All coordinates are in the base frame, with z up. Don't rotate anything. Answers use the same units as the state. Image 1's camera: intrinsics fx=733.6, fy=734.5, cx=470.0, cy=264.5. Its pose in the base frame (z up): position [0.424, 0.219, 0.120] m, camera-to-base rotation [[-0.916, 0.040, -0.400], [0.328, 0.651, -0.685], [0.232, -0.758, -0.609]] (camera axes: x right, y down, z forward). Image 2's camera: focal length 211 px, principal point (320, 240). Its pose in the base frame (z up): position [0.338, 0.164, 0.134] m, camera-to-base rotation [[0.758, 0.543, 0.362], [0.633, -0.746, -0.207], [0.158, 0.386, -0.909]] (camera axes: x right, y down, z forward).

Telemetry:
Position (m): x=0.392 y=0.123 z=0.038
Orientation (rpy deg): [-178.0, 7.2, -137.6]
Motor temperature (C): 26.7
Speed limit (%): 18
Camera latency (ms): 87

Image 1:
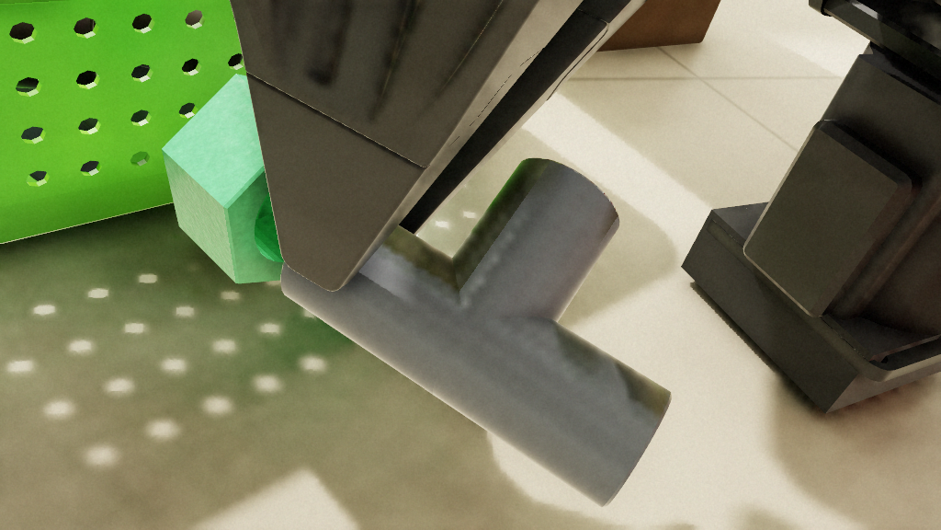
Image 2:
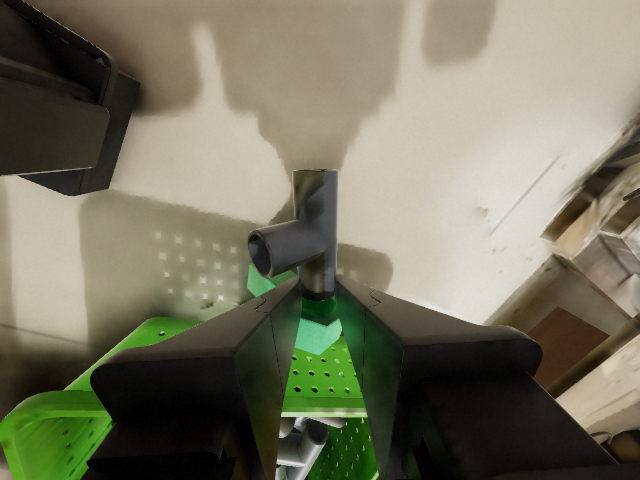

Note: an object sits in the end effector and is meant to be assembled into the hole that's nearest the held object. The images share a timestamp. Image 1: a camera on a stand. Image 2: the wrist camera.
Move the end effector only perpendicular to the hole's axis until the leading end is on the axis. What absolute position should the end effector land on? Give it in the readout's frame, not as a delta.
x=0.392 y=0.123 z=0.043
